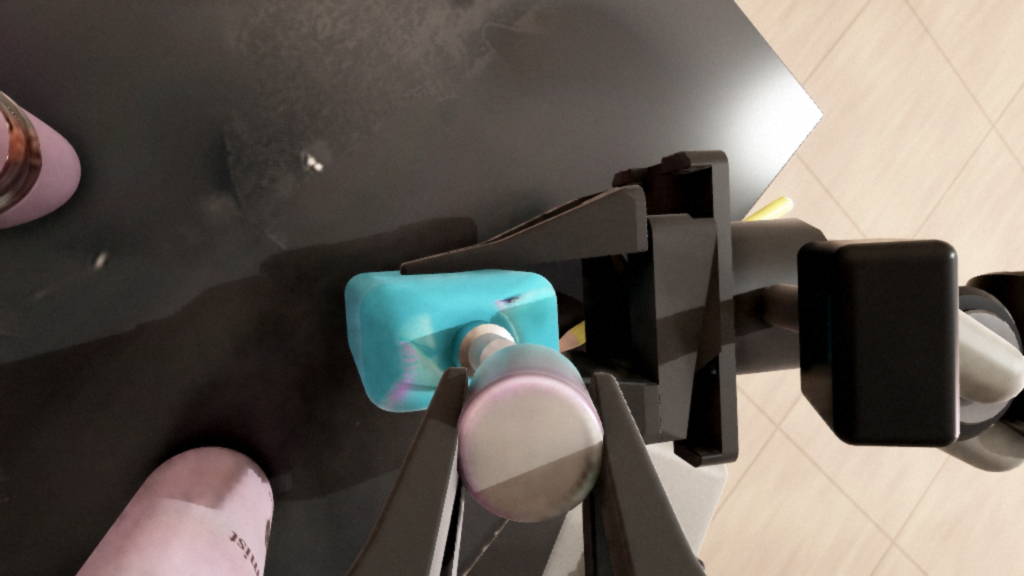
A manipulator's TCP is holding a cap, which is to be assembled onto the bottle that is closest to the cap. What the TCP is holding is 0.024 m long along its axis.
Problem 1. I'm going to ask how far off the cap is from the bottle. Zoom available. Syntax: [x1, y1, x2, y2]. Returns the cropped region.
[420, 270, 700, 550]
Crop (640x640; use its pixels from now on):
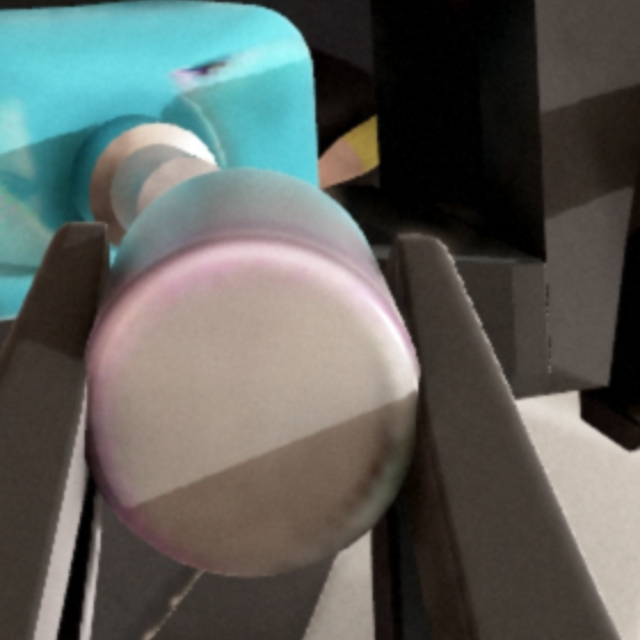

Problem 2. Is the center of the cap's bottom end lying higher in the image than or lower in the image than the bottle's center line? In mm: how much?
lower, 3 mm

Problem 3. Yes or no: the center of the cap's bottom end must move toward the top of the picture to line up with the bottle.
yes

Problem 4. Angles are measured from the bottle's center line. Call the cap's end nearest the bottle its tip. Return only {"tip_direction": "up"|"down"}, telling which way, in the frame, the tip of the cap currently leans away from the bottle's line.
{"tip_direction": "up"}

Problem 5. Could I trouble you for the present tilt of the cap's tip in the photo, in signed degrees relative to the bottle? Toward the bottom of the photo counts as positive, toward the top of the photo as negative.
-2°

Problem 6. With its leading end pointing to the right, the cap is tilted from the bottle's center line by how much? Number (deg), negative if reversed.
+18

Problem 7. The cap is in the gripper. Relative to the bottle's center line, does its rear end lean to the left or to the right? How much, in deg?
left, 18°

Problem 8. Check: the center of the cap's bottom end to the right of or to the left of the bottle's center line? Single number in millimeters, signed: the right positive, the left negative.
-3

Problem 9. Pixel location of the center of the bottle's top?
x=187, y=209

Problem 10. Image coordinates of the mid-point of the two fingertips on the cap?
x=246, y=265

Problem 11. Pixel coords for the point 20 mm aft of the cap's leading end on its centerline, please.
x=248, y=390

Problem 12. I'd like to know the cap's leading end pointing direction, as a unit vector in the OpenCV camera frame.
[0.01, -0.09, 1.00]

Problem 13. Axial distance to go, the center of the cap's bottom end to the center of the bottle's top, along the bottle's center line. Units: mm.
26 mm

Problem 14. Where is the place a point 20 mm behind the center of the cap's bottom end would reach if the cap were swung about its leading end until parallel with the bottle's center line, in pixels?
x=348, y=376

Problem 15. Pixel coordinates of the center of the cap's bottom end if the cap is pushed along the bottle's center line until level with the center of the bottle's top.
x=154, y=240

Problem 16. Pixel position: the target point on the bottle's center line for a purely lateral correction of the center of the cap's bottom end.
x=284, y=265
